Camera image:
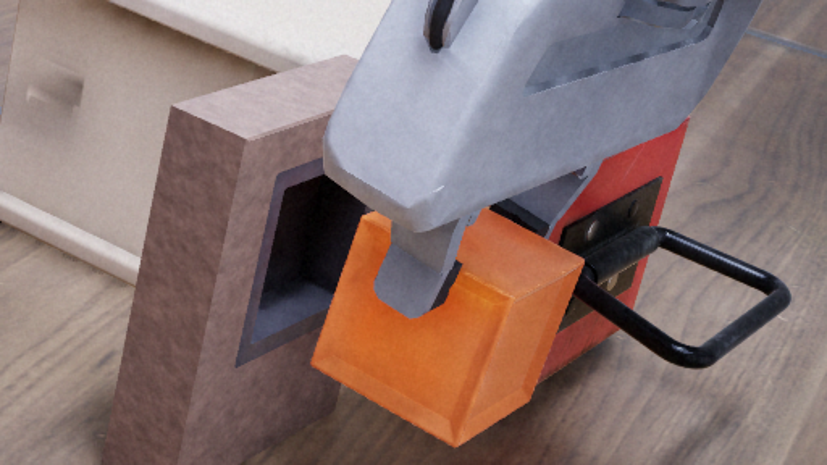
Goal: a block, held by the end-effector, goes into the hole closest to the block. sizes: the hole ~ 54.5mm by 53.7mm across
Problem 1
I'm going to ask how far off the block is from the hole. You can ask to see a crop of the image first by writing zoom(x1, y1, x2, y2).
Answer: zoom(140, 10, 590, 460)
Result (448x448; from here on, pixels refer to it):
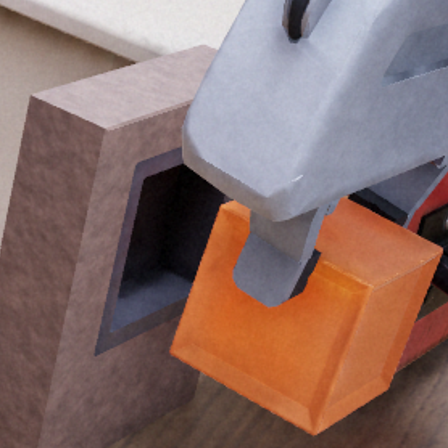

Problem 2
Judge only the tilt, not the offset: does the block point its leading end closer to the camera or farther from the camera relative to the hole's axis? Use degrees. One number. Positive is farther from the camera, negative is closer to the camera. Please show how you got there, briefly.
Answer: If it were straight, the block would be seen about 66° from end-on
It's seen about 70° from end-on
Its back end leans 70 - 66 = 4° farther from the camera, so its leading end points closer to the camera
So: -4

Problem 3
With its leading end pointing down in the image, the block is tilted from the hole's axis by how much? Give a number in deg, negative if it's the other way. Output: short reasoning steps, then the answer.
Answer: Leading end at [235, 261]
50 mm back along its center line: [370, 334]
If it were straight, that would be at [371, 324]
The difference has a component of 9.6 px down in the image
At about 3.28 px/mm, that's 9.6 / 3.28 = 2.9 mm
Its back end leans asin(2.9 / 50) = 3° that way, so its leading end points up in the image
So: -3

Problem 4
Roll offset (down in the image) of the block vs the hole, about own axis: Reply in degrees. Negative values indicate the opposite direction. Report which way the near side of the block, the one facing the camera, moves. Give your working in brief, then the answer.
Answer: Across its leading end, its midline runs from [209, 333] to [261, 187]
Matched to the hole, that would run from [211, 332] to [259, 188]
So it's rolled about 3° up in the image
So: -3

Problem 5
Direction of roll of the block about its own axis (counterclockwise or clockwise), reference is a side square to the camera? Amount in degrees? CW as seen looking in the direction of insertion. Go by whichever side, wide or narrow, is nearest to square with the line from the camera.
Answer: Counterclockwise, 24°

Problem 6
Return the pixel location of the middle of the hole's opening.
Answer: [174, 236]

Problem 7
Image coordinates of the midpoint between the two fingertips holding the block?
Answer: [312, 271]

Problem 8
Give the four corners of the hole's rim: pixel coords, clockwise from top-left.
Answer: [143, 178], [237, 142], [202, 289], [109, 333]

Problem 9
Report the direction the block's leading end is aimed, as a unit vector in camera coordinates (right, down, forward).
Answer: [-0.83, -0.44, 0.34]

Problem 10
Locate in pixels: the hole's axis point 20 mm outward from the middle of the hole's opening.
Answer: [226, 260]

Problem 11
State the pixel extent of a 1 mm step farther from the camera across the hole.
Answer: 1.4

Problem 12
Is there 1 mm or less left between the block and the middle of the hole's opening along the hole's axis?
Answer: No

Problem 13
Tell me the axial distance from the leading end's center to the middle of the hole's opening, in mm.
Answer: 23.1 mm

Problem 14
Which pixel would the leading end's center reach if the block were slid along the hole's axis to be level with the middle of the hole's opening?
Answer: [174, 233]

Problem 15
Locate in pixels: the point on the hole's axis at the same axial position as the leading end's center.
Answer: [234, 264]
